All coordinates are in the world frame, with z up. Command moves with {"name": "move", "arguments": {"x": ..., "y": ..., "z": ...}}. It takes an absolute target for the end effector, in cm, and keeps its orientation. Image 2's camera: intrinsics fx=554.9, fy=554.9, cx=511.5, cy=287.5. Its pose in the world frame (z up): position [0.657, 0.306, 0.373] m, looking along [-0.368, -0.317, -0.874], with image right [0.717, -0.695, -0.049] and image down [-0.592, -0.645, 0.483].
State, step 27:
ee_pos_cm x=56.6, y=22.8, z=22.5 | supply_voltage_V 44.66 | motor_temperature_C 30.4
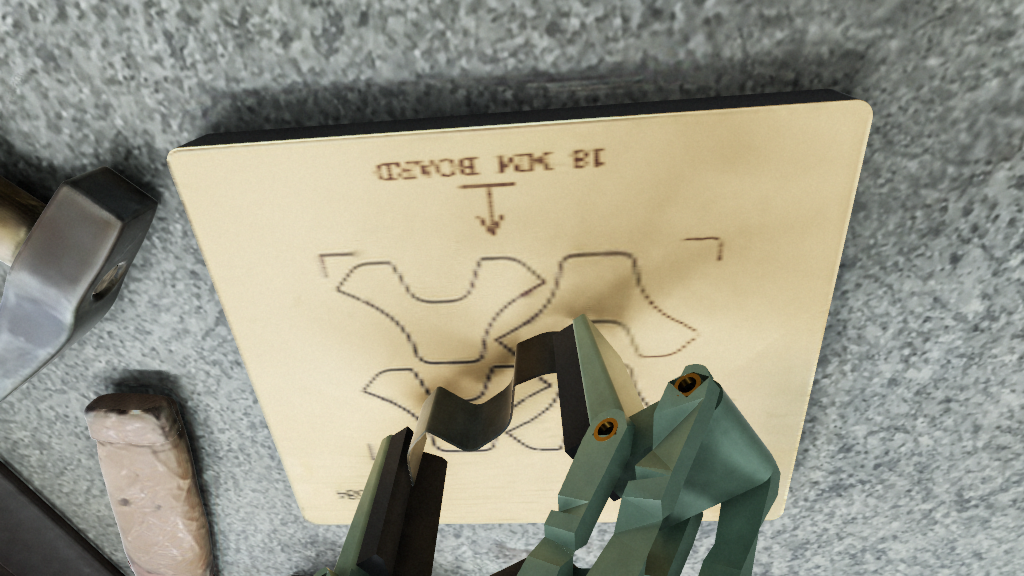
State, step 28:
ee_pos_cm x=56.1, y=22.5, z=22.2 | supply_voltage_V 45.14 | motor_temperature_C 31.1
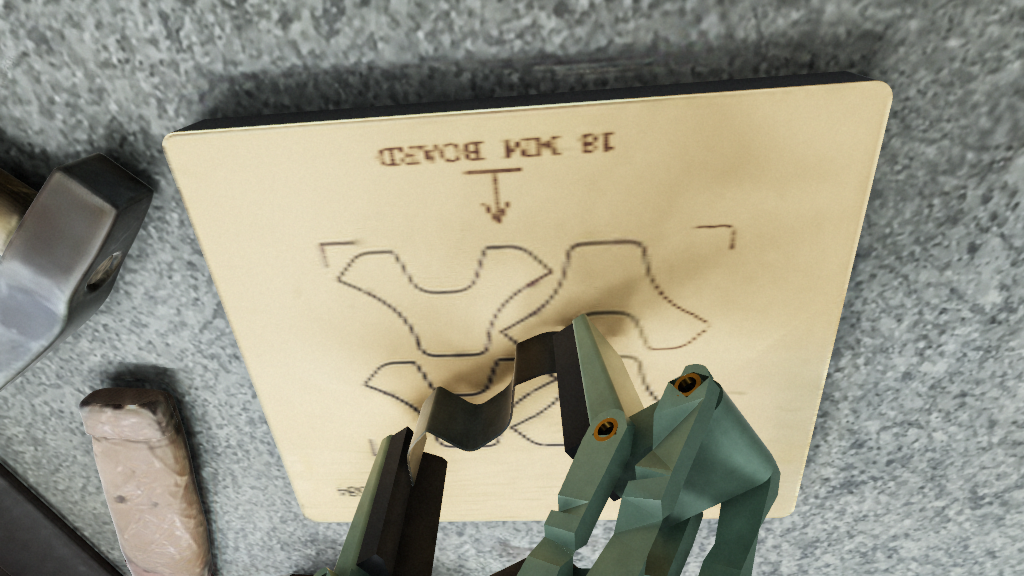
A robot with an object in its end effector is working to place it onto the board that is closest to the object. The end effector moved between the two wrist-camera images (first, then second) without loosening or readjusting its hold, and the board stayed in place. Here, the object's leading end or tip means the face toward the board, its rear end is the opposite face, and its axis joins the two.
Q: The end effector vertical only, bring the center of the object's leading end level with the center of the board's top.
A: {"name": "move", "arguments": {"x": 56.1, "y": 22.5, "z": 21.8}}

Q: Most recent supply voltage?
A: 45.14 V

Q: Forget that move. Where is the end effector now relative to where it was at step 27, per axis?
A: x=-0.5, y=-0.3, z=-0.3
